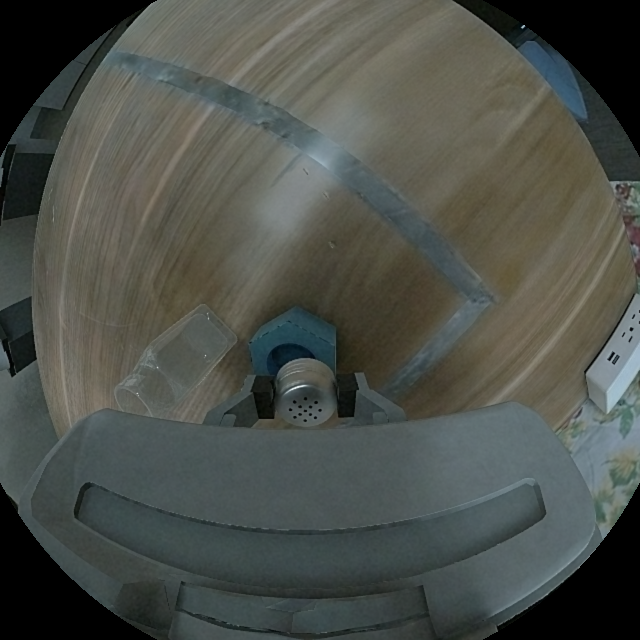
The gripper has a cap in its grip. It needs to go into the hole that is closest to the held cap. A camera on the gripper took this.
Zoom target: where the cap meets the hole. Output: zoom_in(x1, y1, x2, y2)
zoom_in(220, 310, 380, 470)
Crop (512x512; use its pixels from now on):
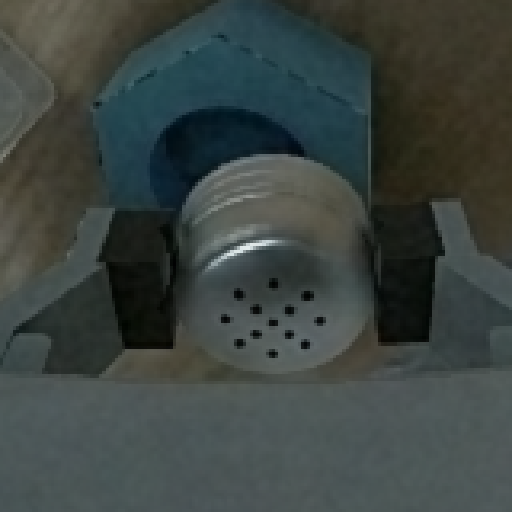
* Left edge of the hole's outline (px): (149,157)
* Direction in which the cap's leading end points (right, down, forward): [-0.04, -0.36, 0.93]
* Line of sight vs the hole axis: 34°
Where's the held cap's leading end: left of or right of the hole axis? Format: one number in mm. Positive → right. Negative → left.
+10.4
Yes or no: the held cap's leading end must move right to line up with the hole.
No
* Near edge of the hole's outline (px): (249,109)
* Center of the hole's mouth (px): (230,181)
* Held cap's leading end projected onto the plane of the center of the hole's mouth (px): (288,170)
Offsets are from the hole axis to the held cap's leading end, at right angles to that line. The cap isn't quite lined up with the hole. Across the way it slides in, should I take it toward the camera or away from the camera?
away
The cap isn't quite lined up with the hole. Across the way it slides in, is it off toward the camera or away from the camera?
toward
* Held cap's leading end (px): (274,235)
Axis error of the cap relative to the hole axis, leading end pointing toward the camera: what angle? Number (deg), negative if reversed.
-2
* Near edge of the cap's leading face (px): (297,156)
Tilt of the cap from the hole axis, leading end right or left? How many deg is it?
Left, 6°
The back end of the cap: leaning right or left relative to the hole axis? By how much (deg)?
Right, 6°
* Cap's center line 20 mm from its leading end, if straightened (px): (257,312)
